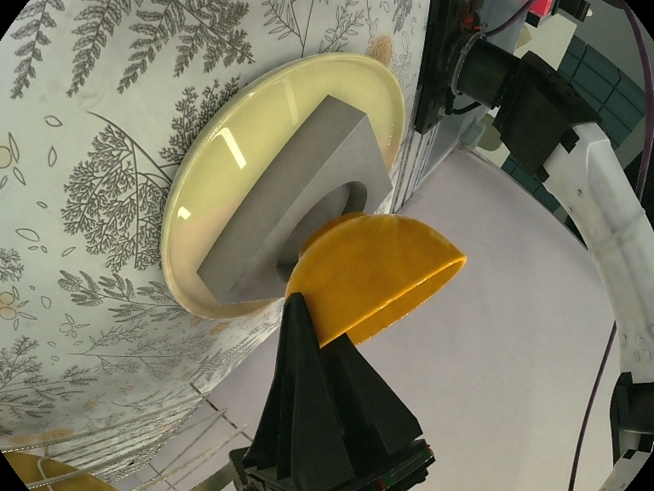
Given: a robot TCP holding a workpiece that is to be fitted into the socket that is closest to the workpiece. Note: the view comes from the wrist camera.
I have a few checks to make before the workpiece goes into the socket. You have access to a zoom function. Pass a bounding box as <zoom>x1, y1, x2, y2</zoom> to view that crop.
<zoom>210, 100, 480, 370</zoom>
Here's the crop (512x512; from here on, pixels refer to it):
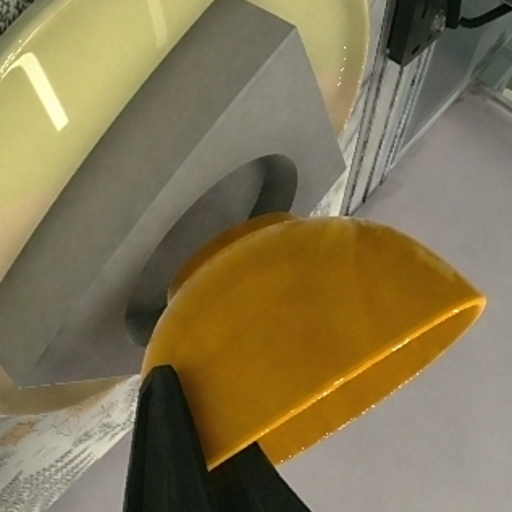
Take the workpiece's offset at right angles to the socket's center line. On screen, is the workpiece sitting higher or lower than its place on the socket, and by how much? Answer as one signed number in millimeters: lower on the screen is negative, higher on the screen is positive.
+1.7 mm
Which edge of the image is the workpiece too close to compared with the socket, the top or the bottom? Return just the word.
top
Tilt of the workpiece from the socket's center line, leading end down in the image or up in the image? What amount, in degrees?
up, 15°
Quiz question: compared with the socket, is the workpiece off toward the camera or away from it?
Toward it
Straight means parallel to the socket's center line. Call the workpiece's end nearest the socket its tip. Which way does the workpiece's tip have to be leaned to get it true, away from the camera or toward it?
Toward
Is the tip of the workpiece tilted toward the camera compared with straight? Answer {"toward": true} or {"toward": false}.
{"toward": false}
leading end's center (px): (239, 268)
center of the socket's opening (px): (218, 257)
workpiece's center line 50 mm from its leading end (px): (320, 394)
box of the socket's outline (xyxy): [124, 154, 297, 347]
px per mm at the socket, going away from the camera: 1.0
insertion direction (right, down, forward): [-0.71, -0.62, 0.33]
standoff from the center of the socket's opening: 10.0 mm
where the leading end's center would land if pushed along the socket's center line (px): (218, 250)
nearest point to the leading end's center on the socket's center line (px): (239, 274)
